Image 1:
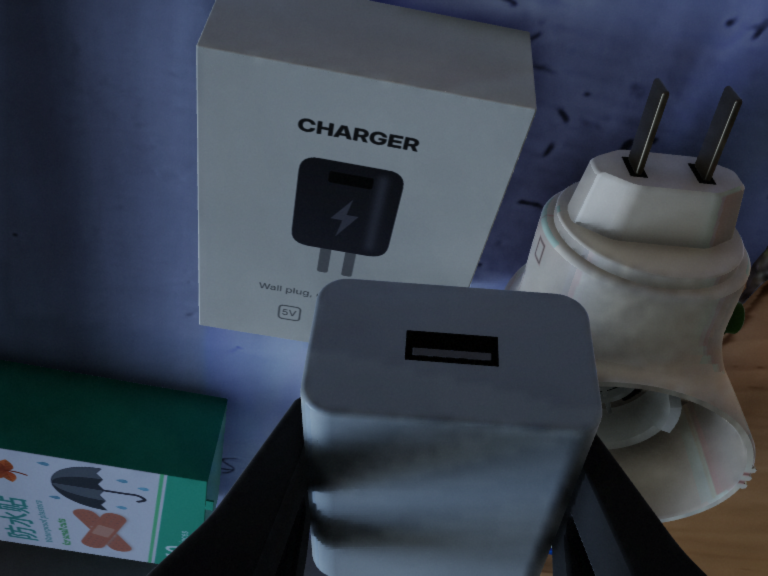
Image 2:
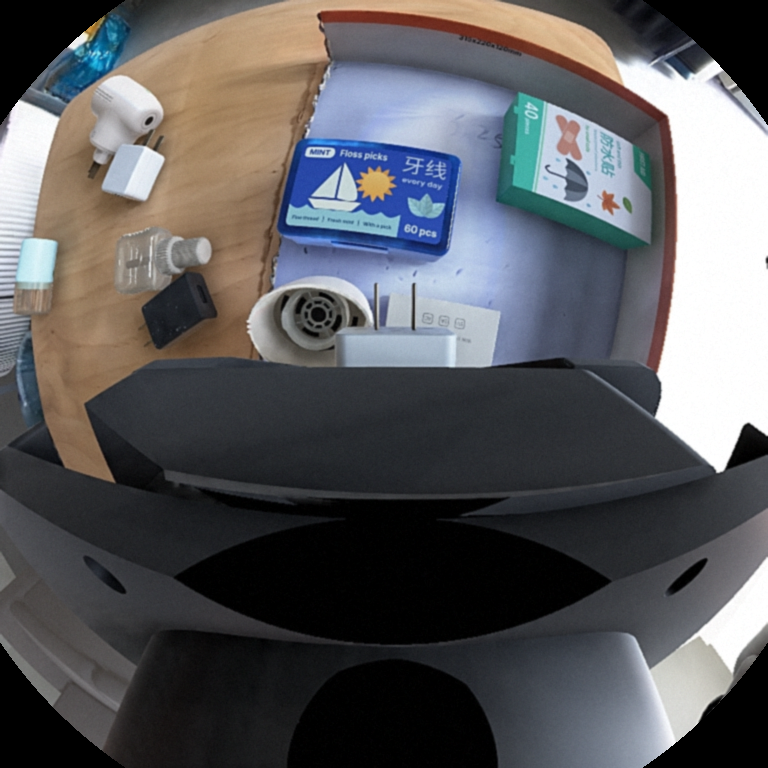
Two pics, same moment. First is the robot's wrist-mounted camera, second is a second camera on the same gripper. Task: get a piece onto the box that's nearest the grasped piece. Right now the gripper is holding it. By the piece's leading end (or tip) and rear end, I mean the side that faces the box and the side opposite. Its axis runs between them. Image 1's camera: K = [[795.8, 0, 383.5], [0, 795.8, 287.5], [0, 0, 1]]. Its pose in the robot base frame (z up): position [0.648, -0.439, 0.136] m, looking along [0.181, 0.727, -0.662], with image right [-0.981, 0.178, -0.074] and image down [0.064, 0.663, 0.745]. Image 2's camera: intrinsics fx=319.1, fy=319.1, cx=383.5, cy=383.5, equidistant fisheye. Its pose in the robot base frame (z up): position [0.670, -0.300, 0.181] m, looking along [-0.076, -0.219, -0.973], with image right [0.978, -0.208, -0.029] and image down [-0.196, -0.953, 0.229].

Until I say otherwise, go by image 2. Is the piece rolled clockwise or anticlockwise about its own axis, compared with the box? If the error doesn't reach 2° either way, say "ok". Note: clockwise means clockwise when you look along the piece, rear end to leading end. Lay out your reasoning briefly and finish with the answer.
Across its leading end, its midline runs from x=348, y=386 to x=441, y=387
Matched to the box, that would run from x=349, y=380 to x=440, y=393
So it's rolled about 8° anticlockwise
So: anticlockwise
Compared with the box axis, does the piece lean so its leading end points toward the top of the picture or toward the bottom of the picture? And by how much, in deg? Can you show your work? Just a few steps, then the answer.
Leading end at x=394, y=386
10 mm back along its center line: x=395, y=394
If it were straight, that would be at x=395, y=393
The difference has a component of 1.2 px toward the bottom of the picture
At about 2.65 px/mm, that's 1.2 / 2.65 = 0.5 mm
Its rear end leans asin(0.5 / 10) = 3° that way, so its leading end points toward the top of the picture
So: up, 3°
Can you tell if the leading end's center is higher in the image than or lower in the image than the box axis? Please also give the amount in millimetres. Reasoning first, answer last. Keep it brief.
Leading end at x=394, y=386, box at x=435, y=373
Gap along the axis ≈ 32.3 mm
Pushed straight on, it lands at x=394, y=371
Its miss has a component of 2.3 px toward the top of the picture
Scale that way ≈ 1.98 px/mm
Offset = 2.3 / 1.98 = 1.2 mm
So: higher, 1.2 mm
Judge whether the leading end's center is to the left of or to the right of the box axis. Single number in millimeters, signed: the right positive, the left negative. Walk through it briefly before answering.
Leading end at x=394, y=386, box at x=435, y=373
Gap along the axis ≈ 32.3 mm
Pushed straight on, it lands at x=394, y=371
Its miss has a component of 40.7 px to the left
Scale that way ≈ 2.01 px/mm
Offset = 40.7 / 2.01 = 20.2 mm
So: -20.2
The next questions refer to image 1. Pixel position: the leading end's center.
x=439, y=383
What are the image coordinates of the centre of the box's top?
x=341, y=234
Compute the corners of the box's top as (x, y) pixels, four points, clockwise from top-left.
x=194, y=43, x=539, y=108, x=441, y=365, x=197, y=325
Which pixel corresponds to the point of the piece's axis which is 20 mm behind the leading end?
x=436, y=489
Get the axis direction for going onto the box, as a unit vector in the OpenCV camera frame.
[0.07, -0.75, 0.66]
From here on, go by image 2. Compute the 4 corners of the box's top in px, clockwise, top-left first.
x=389, y=291, x=501, y=311, x=473, y=447, x=369, y=434
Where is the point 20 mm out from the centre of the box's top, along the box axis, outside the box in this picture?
x=441, y=383
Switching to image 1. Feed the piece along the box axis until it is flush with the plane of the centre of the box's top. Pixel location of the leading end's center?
x=444, y=246
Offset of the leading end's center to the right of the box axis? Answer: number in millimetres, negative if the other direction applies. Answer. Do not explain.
20.2
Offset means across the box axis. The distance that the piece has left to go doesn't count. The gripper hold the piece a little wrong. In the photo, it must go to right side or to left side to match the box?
Left side
